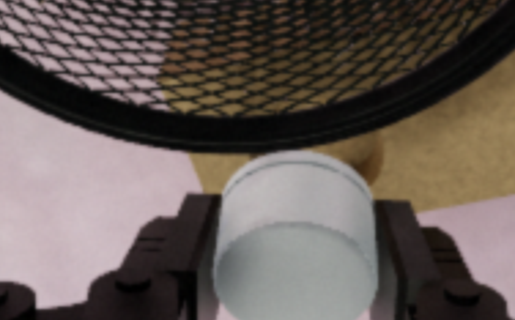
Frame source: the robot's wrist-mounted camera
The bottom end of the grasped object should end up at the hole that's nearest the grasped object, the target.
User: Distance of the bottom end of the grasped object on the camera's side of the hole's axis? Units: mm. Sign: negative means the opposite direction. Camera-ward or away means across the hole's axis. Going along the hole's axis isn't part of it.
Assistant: 6
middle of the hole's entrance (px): x=316, y=154
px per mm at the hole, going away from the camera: 3.6
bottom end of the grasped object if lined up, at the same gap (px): x=316, y=234
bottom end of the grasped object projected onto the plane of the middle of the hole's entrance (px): x=299, y=133
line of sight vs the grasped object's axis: 42°
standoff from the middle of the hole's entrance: 27 mm
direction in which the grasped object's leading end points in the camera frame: [0.03, -0.55, 0.84]
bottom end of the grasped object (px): x=297, y=210
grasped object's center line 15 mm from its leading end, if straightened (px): x=295, y=265
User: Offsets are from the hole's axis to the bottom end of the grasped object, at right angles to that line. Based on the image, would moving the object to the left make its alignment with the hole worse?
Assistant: Yes
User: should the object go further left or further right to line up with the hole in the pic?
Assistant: further right
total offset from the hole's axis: 7 mm
